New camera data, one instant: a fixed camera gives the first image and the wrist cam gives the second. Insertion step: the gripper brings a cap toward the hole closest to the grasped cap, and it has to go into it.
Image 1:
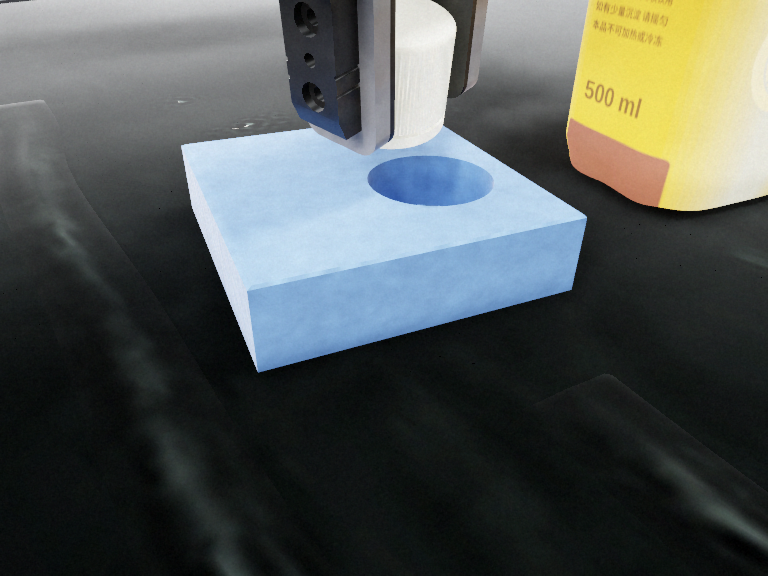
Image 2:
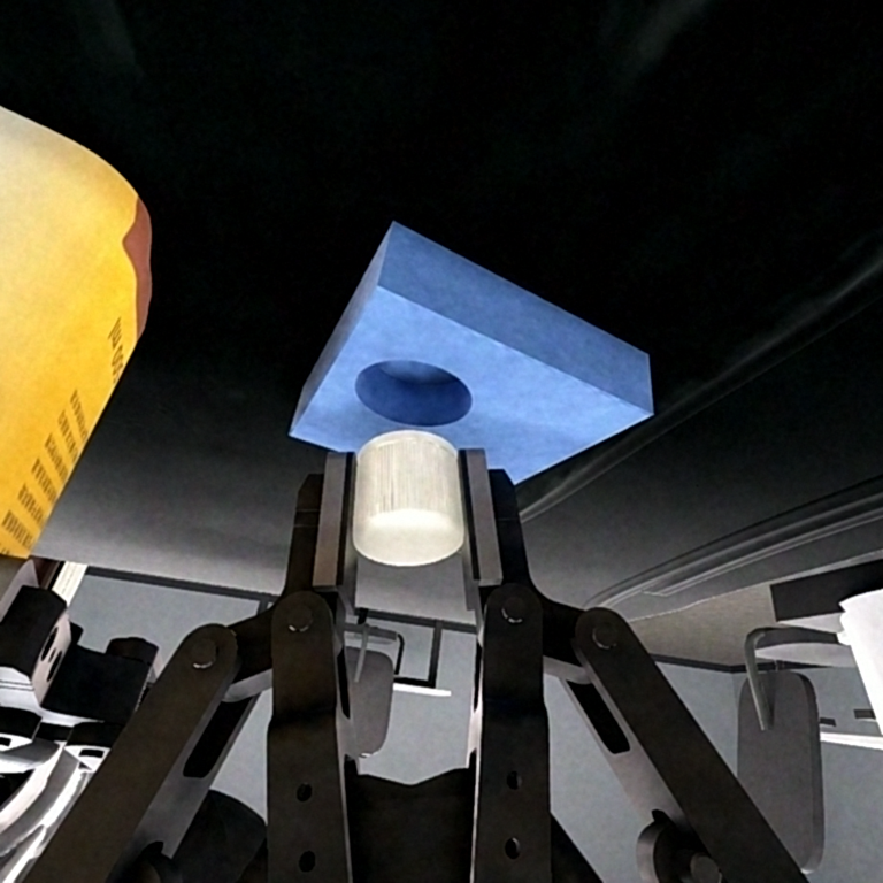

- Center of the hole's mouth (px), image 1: (430, 178)
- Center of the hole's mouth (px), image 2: (413, 396)
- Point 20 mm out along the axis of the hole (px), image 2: (401, 462)
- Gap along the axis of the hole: 13.1 mm
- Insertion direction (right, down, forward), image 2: [0.12, -0.88, 0.46]
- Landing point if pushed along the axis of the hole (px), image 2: (414, 423)

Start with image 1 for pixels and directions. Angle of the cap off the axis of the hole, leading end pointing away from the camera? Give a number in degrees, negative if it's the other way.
15

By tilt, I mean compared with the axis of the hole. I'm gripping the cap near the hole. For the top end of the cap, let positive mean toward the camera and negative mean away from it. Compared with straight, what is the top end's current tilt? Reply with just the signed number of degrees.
15
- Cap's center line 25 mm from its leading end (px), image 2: (409, 541)

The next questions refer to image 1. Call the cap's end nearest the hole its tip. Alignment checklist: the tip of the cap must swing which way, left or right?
right

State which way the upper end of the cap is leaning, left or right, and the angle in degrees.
Right, 3 degrees

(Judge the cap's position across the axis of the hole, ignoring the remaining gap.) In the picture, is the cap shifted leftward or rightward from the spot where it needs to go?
It's shifted leftward.

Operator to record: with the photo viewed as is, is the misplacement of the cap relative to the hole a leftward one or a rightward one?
Leftward
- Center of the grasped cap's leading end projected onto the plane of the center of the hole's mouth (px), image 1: (386, 164)
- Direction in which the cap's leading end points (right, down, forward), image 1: [-0.05, 0.66, 0.75]

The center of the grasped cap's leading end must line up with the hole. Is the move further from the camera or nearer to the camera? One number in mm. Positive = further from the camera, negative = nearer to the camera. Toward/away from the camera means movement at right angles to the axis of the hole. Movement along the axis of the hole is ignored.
-8.7

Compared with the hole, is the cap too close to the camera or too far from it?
Too far
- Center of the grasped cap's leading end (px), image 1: (386, 115)
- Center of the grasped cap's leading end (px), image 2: (407, 462)
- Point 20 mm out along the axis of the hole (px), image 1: (435, 99)

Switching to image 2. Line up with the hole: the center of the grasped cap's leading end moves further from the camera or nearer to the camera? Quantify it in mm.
Nearer, 14.5 mm
